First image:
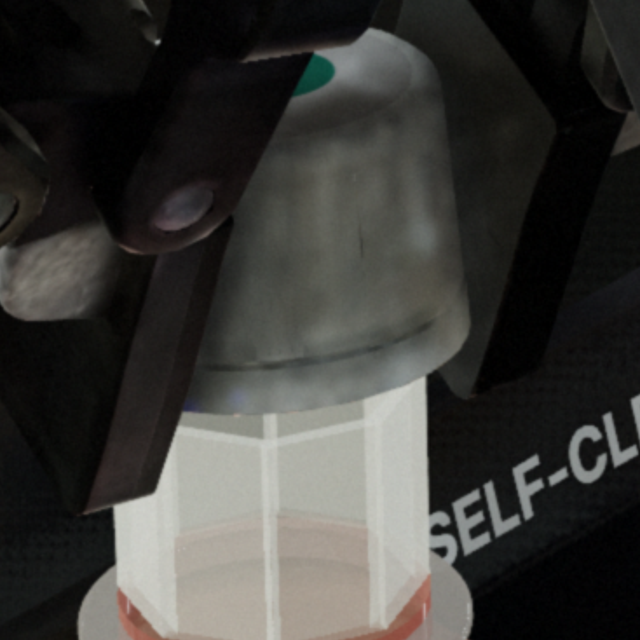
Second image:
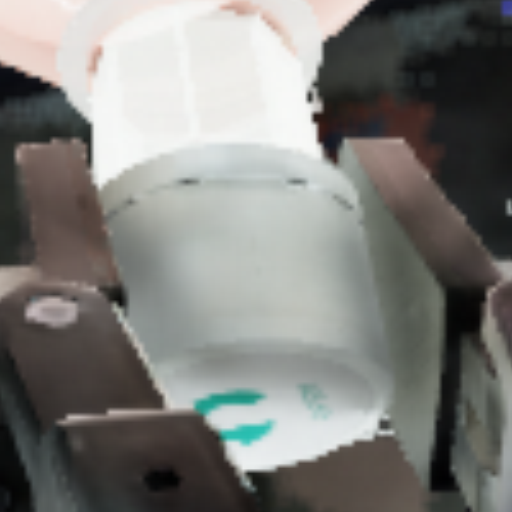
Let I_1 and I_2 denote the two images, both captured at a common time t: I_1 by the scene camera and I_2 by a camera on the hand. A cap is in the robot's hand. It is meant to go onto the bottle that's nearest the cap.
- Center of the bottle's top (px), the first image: [268, 372]
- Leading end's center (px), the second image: [216, 219]
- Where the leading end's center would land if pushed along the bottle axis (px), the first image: [281, 382]
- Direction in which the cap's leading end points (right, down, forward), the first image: [0.09, 0.91, 0.41]
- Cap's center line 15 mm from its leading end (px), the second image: [236, 341]
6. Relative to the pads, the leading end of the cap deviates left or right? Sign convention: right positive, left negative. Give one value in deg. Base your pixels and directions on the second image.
-0.2
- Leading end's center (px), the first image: [279, 343]
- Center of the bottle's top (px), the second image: [211, 204]
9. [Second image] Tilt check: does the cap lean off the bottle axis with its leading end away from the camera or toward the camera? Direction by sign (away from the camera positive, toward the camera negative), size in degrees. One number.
-4.4
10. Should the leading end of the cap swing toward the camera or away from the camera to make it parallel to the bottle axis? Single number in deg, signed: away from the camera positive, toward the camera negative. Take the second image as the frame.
4.4
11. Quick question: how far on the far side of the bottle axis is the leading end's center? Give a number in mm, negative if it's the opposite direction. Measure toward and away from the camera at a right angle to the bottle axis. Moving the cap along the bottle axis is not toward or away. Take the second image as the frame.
-2
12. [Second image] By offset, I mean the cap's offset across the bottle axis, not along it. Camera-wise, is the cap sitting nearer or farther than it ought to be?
nearer
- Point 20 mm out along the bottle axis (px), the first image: [257, 154]
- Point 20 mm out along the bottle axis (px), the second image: [235, 358]
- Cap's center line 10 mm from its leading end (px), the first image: [268, 231]
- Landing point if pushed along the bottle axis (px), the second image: [212, 193]
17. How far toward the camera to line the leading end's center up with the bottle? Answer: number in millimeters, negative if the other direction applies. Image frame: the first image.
-2
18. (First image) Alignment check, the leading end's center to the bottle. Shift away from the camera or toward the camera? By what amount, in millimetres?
2 mm away
